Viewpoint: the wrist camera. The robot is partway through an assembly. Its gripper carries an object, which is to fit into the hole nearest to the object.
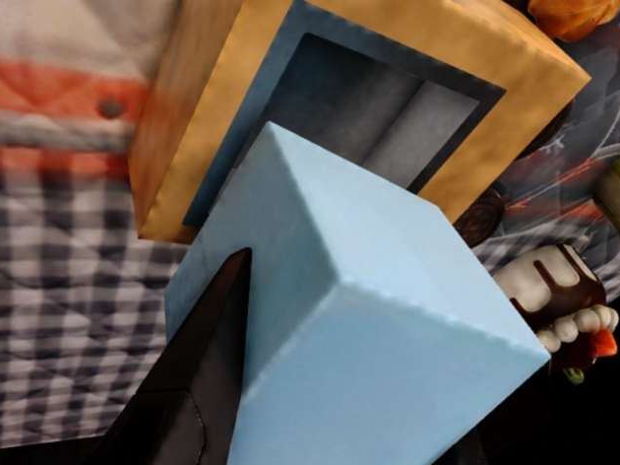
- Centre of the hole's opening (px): (343, 157)
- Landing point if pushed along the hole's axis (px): (288, 210)
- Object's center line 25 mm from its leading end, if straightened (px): (328, 317)
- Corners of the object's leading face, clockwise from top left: (268, 117), (437, 205), (326, 337), (161, 290)
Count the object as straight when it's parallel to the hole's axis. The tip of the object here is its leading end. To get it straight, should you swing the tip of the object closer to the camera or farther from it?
closer
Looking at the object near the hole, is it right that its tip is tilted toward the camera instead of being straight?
No
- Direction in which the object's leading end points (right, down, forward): [-0.25, -0.59, 0.77]
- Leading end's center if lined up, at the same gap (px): (361, 193)
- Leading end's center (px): (302, 247)
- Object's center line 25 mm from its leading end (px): (324, 305)
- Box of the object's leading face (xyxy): [161, 117, 437, 337]
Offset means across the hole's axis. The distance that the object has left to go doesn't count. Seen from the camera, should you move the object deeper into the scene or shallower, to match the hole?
Shallower
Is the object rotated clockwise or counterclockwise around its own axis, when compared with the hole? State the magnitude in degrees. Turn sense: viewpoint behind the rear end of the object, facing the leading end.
7° clockwise
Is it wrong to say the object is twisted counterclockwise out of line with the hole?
Yes
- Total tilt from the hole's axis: 13°
